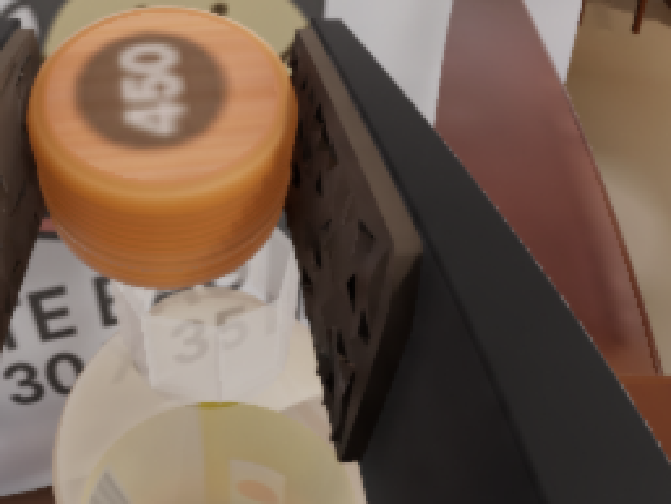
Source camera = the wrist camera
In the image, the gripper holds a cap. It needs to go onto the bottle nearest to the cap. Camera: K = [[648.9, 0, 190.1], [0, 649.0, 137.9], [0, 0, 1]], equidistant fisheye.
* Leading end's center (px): (165, 183)
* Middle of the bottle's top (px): (206, 262)
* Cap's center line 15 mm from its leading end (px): (162, 109)
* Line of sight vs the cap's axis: 35°
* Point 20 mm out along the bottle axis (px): (199, 139)
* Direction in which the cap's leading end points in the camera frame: [0.00, 0.63, 0.78]
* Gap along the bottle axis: 10 mm
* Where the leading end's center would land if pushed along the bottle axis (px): (170, 240)
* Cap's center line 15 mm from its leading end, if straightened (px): (156, 84)

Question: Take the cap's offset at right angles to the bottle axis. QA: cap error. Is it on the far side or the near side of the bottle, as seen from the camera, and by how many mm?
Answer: Far side, 5 mm

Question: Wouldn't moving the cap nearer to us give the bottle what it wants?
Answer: Yes

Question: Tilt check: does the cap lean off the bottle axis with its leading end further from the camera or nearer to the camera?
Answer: Further
